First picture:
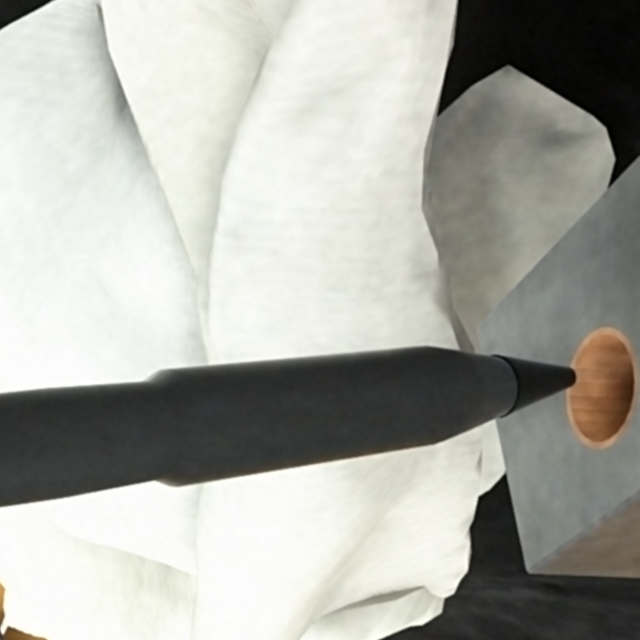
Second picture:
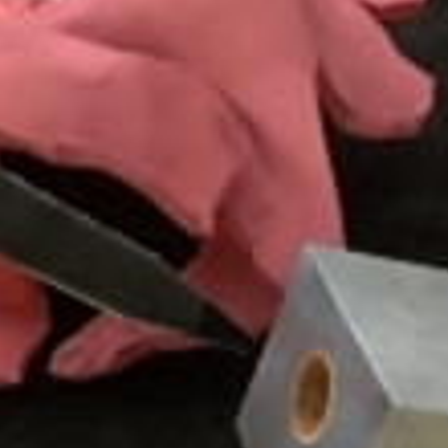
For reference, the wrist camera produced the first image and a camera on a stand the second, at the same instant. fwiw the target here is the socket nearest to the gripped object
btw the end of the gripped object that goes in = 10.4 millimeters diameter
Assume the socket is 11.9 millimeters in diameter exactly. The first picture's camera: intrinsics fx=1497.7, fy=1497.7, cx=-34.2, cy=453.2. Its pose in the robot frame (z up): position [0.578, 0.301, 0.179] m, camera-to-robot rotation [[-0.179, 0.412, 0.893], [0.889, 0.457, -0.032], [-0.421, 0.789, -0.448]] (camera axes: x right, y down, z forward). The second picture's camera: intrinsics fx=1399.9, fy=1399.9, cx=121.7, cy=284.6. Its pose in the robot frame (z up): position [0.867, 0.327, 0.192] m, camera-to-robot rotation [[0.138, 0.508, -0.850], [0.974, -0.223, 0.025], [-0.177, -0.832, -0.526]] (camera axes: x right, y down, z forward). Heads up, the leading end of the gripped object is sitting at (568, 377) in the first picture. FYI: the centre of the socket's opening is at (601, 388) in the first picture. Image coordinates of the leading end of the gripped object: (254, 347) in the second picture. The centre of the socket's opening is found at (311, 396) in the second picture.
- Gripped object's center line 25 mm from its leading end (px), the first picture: (378, 401)
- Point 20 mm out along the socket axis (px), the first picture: (432, 377)
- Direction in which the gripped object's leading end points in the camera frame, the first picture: [0.91, -0.12, 0.40]
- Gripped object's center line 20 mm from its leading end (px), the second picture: (134, 284)
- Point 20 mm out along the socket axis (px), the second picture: (179, 373)
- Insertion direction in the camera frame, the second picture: [0.95, 0.18, 0.26]
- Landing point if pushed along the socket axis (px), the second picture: (306, 357)

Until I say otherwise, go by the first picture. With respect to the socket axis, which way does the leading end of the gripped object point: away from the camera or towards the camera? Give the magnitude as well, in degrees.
14.4° away

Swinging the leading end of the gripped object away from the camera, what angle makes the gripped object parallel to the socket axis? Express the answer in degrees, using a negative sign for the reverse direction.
-14.4

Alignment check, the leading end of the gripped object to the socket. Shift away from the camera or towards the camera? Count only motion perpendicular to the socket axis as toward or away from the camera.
Away

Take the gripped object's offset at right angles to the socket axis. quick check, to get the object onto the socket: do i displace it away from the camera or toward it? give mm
away from the camera, 6.8 mm

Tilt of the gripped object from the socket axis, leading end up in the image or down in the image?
Up

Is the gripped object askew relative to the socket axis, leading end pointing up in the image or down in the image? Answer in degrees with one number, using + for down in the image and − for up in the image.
-8.3

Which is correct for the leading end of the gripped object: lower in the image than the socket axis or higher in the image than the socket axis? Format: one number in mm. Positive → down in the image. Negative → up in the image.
-1.0

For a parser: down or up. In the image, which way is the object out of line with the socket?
up

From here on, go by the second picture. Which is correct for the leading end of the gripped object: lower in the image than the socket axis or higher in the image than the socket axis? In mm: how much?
5.4 mm higher

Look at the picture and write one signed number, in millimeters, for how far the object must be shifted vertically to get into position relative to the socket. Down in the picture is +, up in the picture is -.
+5.4 mm

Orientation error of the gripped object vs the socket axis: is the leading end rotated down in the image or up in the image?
Down
